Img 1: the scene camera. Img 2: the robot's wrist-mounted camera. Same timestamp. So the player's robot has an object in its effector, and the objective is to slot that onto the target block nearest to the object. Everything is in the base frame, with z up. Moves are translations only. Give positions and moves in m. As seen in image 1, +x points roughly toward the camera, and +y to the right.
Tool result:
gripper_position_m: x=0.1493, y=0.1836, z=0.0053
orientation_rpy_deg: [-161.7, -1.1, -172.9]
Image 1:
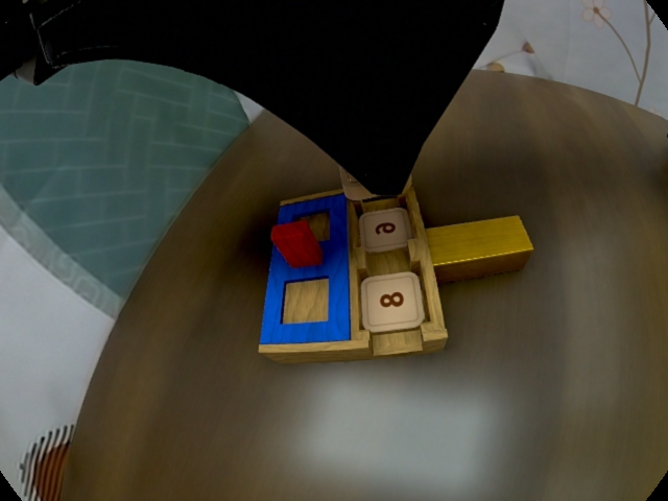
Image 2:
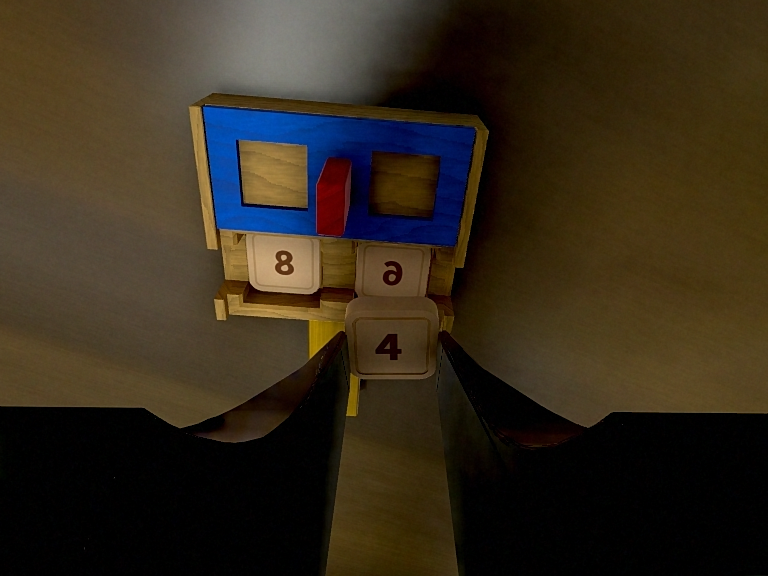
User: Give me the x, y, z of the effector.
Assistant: x=0.1493, y=0.1836, z=0.0053

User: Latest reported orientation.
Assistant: [-161.7, -1.1, -172.9]

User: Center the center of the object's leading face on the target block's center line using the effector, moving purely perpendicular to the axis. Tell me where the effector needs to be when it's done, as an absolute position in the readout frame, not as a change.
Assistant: x=0.1493, y=0.1837, z=0.0053
